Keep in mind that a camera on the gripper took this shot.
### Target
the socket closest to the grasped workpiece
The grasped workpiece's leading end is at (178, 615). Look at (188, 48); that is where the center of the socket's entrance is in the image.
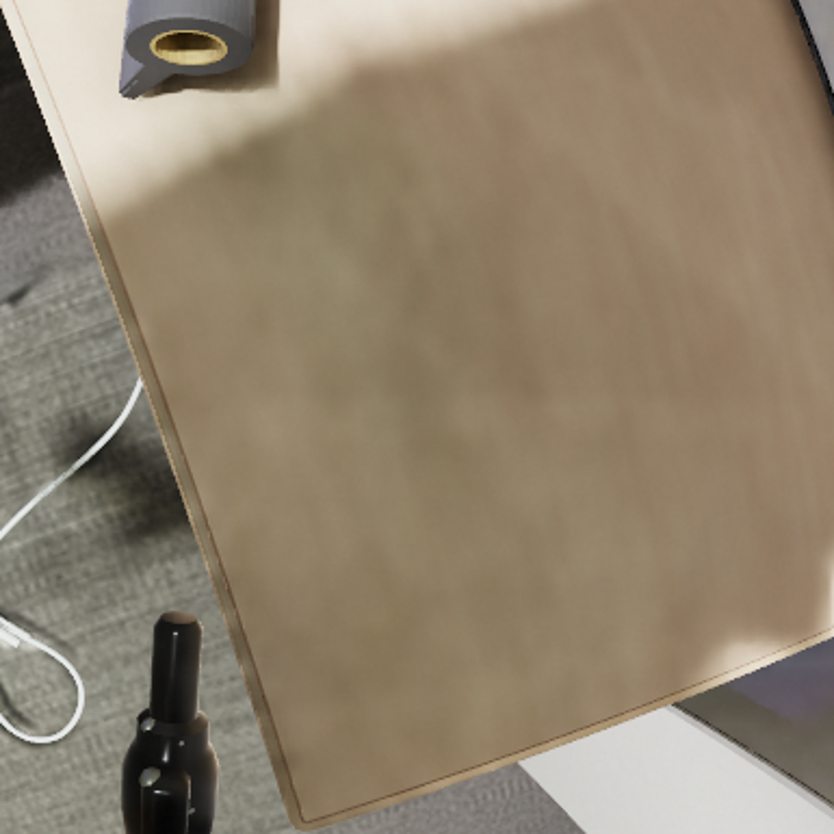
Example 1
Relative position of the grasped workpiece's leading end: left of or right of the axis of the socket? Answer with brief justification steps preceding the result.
Leading end at (178, 615), socket at (188, 48)
Gap along the axis ≈ 71.4 mm
Pushed straight in, it lands at (214, 53)
Its miss has a component of 26.5 px right
Scale that way ≈ 8.33 px/mm
Offset = 26.5 / 8.33 = 3.2 mm
Final answer: right
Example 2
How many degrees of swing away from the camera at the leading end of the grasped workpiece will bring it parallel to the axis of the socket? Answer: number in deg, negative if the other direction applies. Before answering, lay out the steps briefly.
If it were straight, the grasped workpiece would be seen about 102° from end-on
It's seen about 109° from end-on
Its back end leans 109 - 102 = 7° farther from the camera, so its leading end points closer to the camera
Final answer: 7
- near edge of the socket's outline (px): (189, 32)
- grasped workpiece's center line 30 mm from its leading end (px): (167, 823)
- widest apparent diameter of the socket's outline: 69 px
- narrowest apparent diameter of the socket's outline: 31 px
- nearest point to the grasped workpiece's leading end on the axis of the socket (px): (152, 616)
